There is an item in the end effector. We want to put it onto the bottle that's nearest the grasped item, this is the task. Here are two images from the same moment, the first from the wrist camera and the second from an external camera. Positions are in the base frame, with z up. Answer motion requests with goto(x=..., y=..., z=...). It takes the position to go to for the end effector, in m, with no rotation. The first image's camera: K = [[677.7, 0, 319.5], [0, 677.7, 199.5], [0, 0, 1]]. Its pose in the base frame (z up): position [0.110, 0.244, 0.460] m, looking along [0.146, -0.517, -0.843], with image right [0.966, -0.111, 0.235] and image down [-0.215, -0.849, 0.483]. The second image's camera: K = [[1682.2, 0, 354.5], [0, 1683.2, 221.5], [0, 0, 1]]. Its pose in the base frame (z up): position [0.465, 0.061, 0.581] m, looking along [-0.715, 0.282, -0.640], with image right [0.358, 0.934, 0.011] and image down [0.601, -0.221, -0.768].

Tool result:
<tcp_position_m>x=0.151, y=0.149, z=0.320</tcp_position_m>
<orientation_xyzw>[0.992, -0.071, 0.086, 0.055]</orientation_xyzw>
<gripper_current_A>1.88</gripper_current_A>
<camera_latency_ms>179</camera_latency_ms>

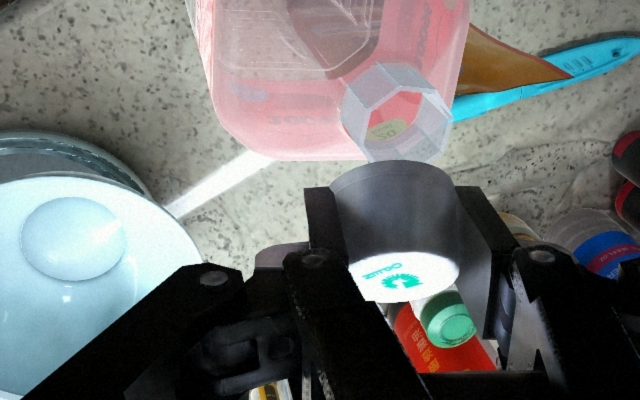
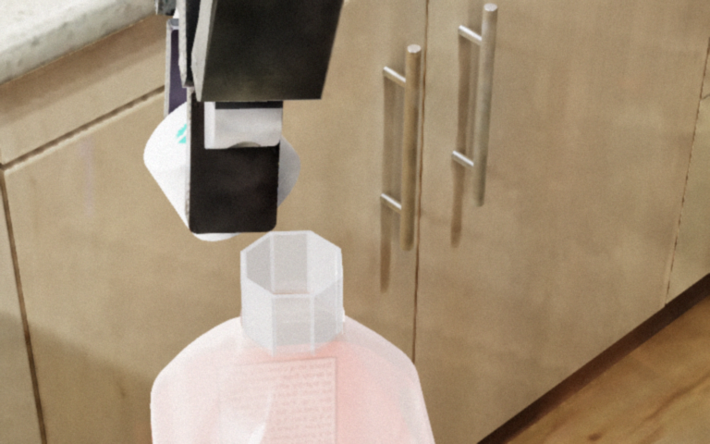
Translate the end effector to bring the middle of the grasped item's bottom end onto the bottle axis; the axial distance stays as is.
goto(x=0.162, y=0.157, z=0.320)

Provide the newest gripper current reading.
1.88 A
